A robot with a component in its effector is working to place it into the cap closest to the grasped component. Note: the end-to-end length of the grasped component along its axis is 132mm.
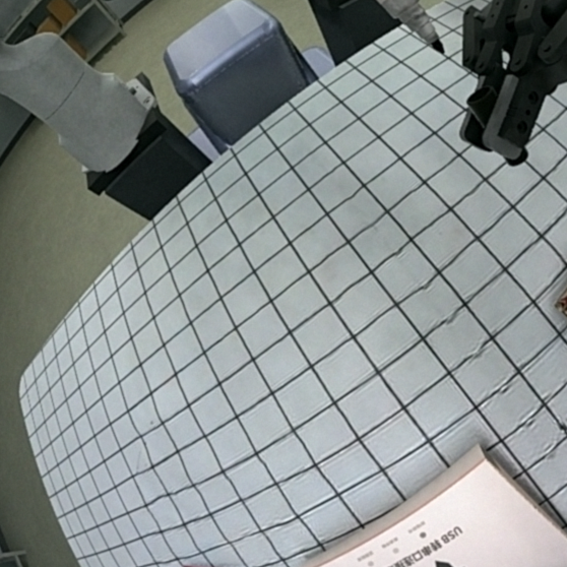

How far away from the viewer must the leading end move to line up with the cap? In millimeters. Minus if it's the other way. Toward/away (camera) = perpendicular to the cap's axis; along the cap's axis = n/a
-2
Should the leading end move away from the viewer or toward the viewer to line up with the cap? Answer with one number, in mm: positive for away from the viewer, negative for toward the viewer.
-2
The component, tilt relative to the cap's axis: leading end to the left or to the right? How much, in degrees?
1 degree right
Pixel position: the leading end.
(444, 53)
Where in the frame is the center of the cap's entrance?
(478, 94)
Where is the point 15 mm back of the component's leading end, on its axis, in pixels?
(424, 29)
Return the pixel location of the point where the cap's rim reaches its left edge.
(468, 101)
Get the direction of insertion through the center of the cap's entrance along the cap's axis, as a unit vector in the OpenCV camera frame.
[0.65, 0.64, 0.42]
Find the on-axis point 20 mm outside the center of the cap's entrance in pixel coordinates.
(456, 62)
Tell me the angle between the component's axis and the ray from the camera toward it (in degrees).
81
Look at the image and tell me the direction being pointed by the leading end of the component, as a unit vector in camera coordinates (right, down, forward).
[0.66, 0.65, 0.38]
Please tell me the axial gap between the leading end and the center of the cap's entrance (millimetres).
27
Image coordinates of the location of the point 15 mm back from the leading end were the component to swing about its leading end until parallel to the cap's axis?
(425, 28)
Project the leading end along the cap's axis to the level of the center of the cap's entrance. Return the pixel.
(474, 95)
